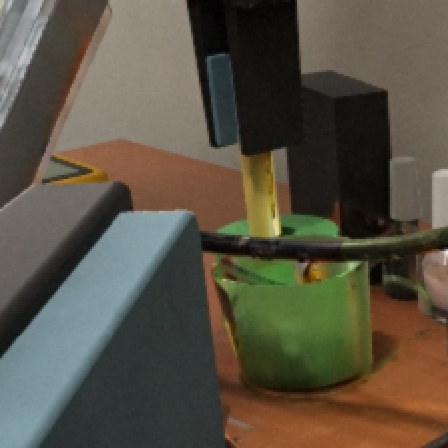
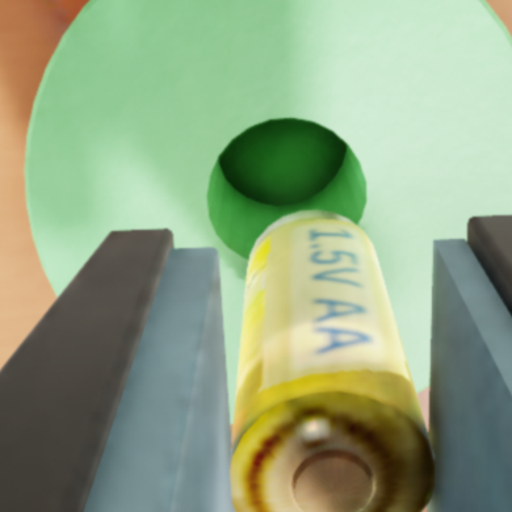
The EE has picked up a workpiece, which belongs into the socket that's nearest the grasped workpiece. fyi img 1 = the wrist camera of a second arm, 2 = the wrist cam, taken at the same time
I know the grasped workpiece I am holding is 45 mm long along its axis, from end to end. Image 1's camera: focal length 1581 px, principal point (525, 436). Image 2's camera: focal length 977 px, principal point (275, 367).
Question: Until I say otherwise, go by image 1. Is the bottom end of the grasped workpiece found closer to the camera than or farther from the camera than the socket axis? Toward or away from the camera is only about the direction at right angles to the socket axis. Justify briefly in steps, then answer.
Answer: Image 1: leading end at (265, 234), socket at (276, 232)
Image 2: leading end at (312, 271), socket at (287, 199)
Let g be the gap along the axis, d the offset away from image 1's camera, and s the offset to the right in image 1
s ≈ -5.1 mm
In image 1 it looks -0.6 mm out along the axis: 0.96 g + 0.29 d = -0.6
In image 2 it looks 2.0 mm across the axis (right is positive): -0.79 d + 0.61 s = 2.0
Solving: g = 1.3 mm, d = -6.5 mm
Answer: closer

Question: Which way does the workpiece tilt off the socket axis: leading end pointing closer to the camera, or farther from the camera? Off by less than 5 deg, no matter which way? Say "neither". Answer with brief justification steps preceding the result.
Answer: If it were straight, the workpiece would be seen about 73° from end-on
It's seen about 74° from end-on
Its tail end leans 74 - 73 = 1° farther from the camera, so its leading end points closer to the camera
Answer: neither

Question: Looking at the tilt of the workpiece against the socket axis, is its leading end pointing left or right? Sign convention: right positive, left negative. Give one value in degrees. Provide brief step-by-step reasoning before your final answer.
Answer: Leading end at (265, 234)
30 mm back along its center line: (257, 167)
If it were straight, that would be at (258, 167)
The difference has a component of 1.2 px left
At about 2.33 px/mm, that's 1.2 / 2.33 = 0.5 mm
Its tail end leans asin(0.5 / 30) = 1° that way, so its leading end points right
Answer: 1
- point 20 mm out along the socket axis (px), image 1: (272, 188)
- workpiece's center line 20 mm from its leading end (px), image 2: (319, 342)
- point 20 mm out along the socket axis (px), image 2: (292, 254)
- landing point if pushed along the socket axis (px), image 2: (312, 267)
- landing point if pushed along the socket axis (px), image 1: (265, 237)
